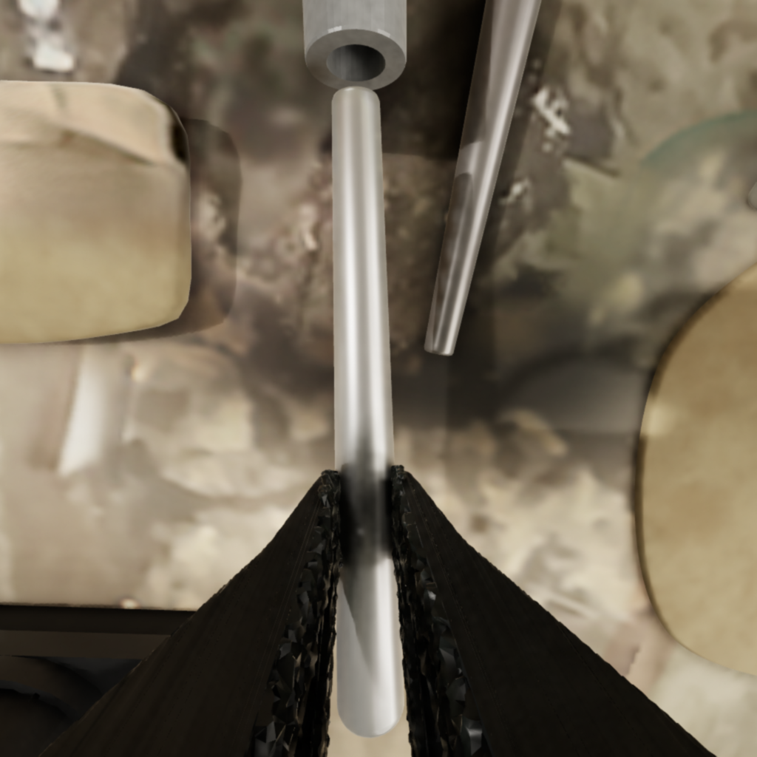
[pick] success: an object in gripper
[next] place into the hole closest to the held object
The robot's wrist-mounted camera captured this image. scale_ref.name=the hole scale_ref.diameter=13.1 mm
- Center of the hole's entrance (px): (356, 64)
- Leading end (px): (355, 97)
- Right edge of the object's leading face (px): (379, 98)
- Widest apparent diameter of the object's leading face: 48 px
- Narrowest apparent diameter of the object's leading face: 27 px
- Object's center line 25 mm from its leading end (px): (358, 218)
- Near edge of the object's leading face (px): (355, 83)
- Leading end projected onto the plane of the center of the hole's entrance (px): (354, 52)

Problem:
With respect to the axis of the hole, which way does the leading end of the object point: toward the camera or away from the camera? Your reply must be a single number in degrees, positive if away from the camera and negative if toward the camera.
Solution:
1

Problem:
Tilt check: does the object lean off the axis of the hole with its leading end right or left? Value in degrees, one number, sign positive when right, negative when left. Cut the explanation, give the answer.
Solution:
0

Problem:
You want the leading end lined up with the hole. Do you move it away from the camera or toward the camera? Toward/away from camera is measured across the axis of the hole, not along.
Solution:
Away
